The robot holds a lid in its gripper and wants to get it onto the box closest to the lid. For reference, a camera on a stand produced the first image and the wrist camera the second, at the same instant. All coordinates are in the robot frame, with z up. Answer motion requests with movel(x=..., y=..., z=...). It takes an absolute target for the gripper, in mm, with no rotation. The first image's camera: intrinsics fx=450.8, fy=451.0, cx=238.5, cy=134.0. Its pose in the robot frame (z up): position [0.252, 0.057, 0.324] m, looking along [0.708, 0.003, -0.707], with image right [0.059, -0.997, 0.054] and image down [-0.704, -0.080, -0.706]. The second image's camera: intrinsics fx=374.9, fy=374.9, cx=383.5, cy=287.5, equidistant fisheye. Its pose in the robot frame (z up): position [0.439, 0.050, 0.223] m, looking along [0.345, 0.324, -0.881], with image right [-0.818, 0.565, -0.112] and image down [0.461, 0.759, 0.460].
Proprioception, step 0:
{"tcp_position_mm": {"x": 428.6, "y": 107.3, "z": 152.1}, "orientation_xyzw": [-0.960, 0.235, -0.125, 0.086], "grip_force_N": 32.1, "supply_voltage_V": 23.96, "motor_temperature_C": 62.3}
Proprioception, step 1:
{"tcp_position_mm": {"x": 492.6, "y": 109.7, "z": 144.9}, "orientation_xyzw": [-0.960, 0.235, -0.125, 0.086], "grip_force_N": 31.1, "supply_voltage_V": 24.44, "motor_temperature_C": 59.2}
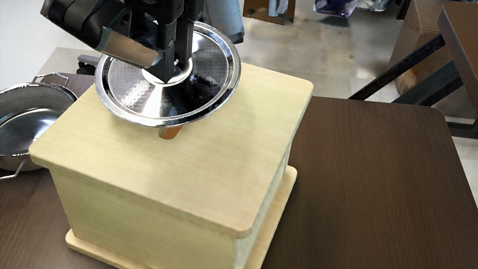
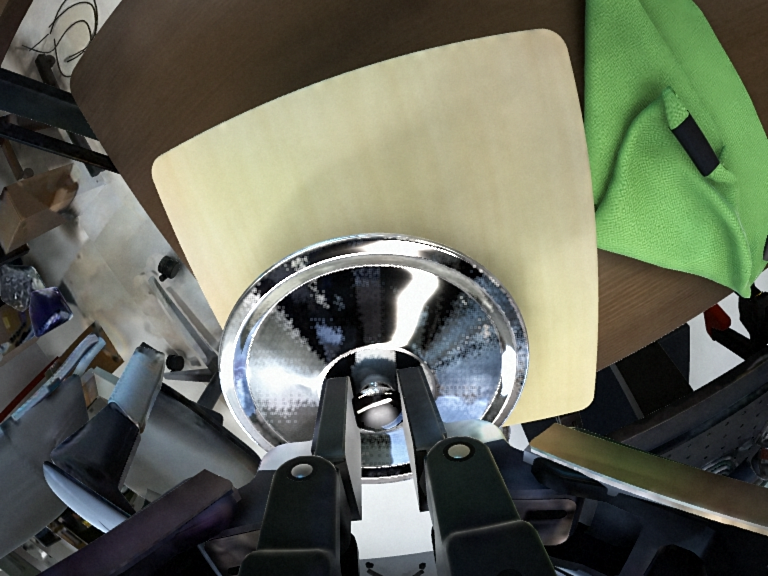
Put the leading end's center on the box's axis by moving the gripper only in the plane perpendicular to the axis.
movel(x=482.4, y=98.2, z=144.9)

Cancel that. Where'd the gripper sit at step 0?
{"x": 428.6, "y": 107.3, "z": 152.1}

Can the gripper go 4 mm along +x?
movel(x=496.6, y=109.7, z=144.9)
